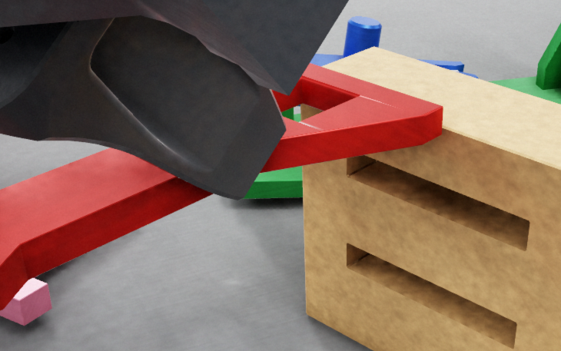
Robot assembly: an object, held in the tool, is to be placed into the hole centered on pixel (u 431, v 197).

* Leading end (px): x=352, y=90
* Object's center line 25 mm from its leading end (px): x=286, y=118
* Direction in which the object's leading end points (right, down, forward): [0.63, -0.39, 0.67]
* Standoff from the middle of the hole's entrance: 3 mm
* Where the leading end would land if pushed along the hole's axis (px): x=361, y=86
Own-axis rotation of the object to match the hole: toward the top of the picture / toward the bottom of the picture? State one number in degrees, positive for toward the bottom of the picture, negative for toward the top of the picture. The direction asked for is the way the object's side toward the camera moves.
1
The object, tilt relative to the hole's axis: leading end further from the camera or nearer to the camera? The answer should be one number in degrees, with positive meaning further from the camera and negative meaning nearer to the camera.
0
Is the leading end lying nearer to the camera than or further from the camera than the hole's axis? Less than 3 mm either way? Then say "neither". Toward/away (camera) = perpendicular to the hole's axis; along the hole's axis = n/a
Further
